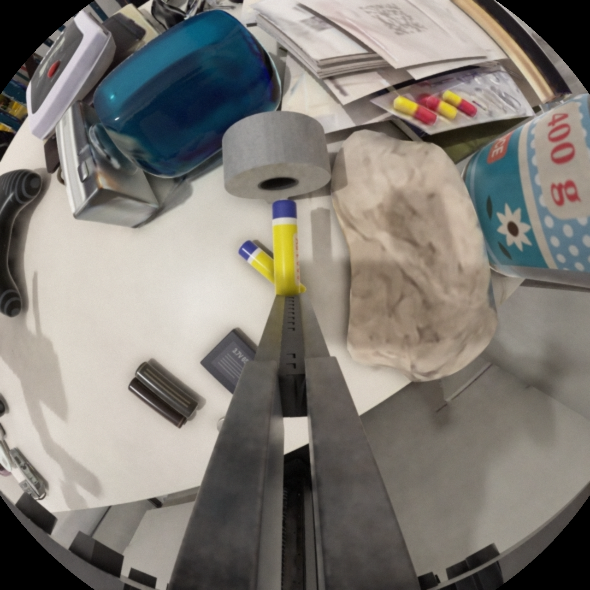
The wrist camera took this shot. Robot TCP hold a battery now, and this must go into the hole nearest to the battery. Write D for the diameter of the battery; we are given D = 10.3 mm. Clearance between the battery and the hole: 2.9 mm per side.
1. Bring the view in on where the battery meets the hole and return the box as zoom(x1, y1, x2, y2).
zoom(200, 150, 340, 290)
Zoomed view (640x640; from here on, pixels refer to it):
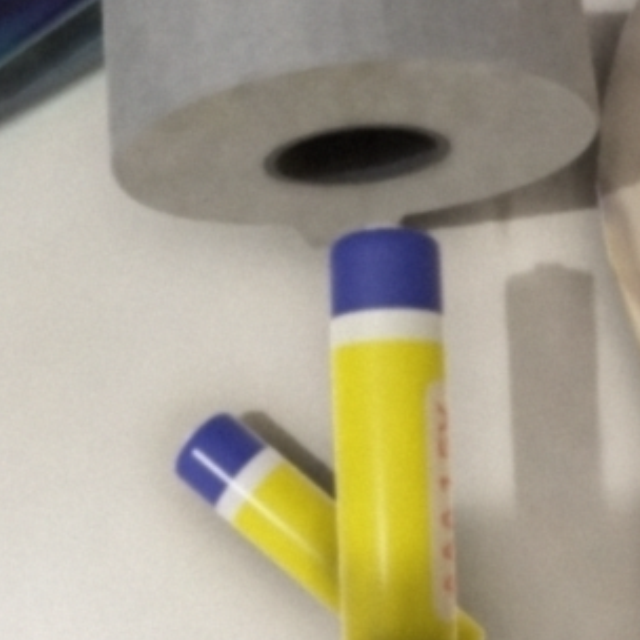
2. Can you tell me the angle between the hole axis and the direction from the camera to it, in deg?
71 degrees
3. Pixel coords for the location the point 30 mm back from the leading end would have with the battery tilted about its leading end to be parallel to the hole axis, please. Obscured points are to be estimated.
(419, 551)
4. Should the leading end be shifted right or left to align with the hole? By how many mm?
Left, 1.8 mm
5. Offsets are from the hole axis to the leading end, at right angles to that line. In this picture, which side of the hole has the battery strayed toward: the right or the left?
It has strayed toward the right.
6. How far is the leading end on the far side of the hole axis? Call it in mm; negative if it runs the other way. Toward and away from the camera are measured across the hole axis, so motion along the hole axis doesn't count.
-5.3
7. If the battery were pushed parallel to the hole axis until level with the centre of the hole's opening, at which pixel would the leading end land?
(374, 136)
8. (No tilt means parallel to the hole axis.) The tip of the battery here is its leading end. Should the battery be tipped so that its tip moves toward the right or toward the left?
Its tip should move toward the left.
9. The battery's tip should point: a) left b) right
a
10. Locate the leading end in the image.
(384, 227)
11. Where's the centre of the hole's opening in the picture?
(356, 157)
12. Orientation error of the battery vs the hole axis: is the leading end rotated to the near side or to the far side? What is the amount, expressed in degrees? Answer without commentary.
0 degrees
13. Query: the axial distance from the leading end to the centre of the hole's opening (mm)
9.0 mm
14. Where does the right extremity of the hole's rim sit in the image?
(439, 148)
